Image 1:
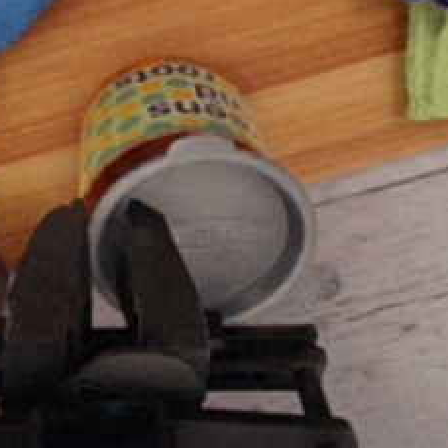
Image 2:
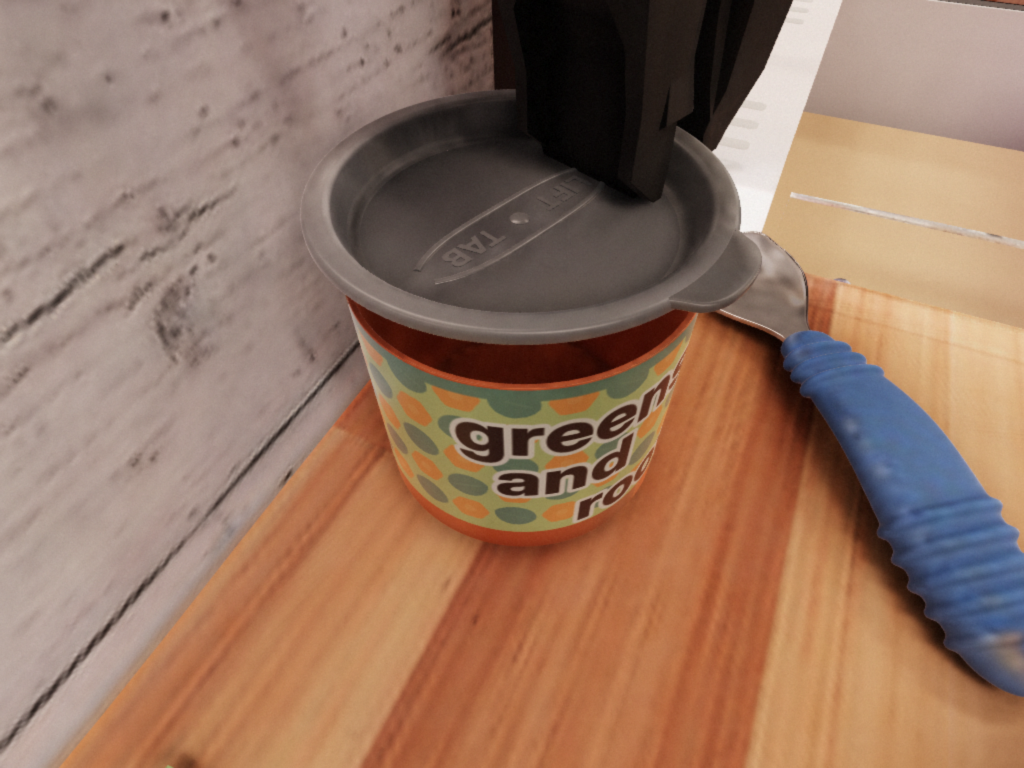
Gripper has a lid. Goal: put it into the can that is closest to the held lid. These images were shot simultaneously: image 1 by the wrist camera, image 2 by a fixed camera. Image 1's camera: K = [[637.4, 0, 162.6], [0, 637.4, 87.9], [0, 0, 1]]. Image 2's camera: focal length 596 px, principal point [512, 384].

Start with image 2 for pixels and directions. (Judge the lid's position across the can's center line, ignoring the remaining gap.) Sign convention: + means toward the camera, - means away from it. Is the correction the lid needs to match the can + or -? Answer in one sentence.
The correction is -.
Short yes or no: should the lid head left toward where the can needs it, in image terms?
No
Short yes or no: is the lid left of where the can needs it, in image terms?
Yes
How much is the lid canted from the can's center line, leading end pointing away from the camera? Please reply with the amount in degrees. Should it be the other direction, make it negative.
0
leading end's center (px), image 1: [199, 233]
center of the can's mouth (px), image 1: [184, 219]
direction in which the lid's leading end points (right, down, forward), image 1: [-0.08, -0.45, 0.89]
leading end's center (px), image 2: [519, 220]
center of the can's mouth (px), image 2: [523, 252]
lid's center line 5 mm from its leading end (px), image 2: [519, 193]
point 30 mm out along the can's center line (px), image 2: [524, 74]
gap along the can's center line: 9.0 mm
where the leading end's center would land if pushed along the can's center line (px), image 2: [519, 265]
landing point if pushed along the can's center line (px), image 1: [194, 214]
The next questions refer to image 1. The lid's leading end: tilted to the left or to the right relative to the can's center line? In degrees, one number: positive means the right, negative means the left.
0
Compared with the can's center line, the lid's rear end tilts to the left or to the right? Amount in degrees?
0 degrees
